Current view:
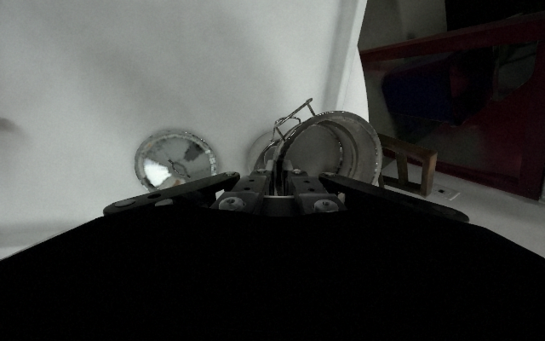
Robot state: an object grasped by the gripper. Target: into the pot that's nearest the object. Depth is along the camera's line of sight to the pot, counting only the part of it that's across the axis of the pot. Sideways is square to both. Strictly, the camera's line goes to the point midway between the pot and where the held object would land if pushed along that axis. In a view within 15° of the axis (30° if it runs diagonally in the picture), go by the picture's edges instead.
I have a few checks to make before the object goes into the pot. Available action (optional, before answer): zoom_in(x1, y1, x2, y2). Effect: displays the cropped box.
zoom_in(240, 50, 440, 250)
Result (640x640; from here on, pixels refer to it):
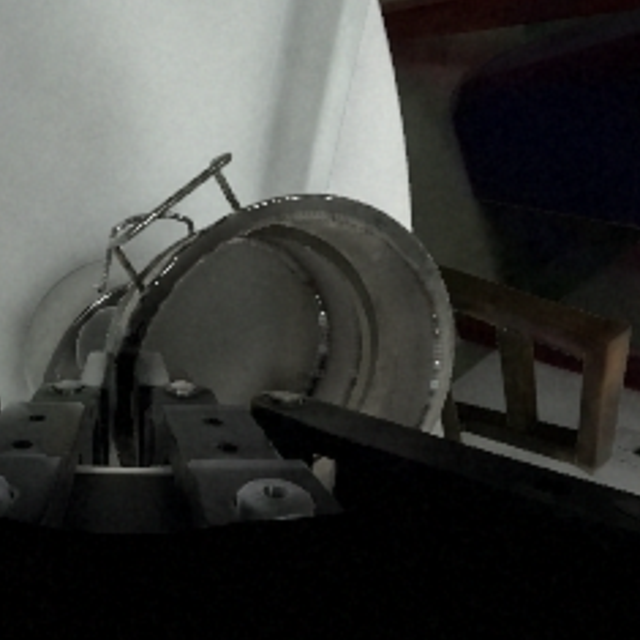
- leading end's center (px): (219, 353)
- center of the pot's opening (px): (168, 404)
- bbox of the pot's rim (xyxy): [49, 284, 276, 510]
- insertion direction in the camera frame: [-0.27, -0.34, 0.90]
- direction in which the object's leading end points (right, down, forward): [-0.20, -0.30, 0.93]
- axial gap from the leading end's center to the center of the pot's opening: 10 mm
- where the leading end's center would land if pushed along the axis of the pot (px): (207, 345)
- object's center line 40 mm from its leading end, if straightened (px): (285, 394)
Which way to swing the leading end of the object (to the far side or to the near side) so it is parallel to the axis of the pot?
near side
